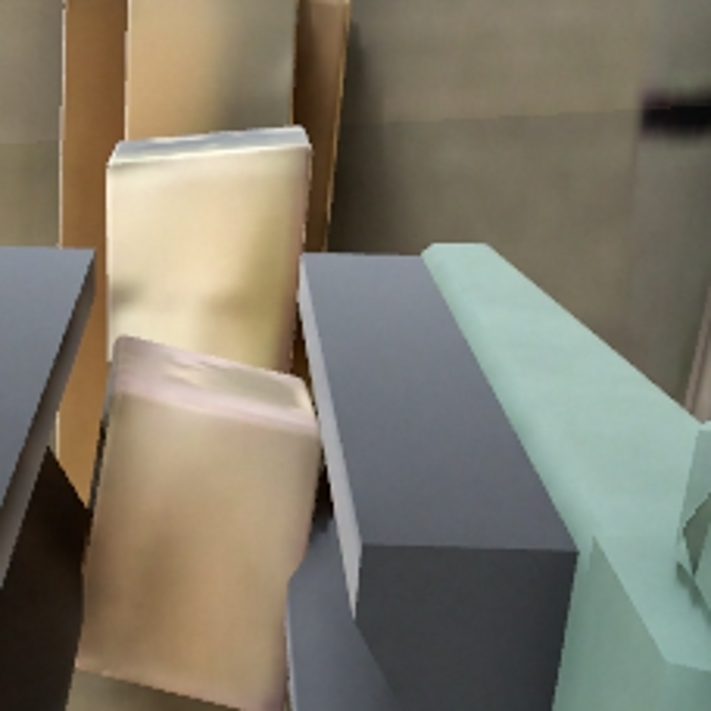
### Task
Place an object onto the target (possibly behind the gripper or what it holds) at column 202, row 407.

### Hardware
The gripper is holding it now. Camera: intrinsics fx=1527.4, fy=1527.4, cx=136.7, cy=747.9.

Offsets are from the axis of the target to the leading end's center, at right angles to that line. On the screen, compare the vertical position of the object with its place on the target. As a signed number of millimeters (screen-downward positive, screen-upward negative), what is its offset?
-5.5 mm

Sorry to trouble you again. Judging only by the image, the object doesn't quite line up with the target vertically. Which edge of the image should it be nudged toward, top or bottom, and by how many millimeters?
Bottom, 5.5 mm

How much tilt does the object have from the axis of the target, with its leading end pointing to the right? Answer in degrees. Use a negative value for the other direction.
0

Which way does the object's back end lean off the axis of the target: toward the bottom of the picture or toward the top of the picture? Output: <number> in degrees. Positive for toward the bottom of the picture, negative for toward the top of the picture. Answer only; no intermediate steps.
0

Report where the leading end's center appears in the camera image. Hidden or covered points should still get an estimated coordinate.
(197, 496)

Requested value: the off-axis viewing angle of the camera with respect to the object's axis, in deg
19

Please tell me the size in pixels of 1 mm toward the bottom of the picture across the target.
10.3

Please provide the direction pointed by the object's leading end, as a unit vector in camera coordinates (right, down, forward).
[0.05, -0.47, 0.88]

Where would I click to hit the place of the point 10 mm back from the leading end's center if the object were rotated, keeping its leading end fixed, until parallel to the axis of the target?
(194, 546)

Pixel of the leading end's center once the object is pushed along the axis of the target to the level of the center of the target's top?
(206, 349)
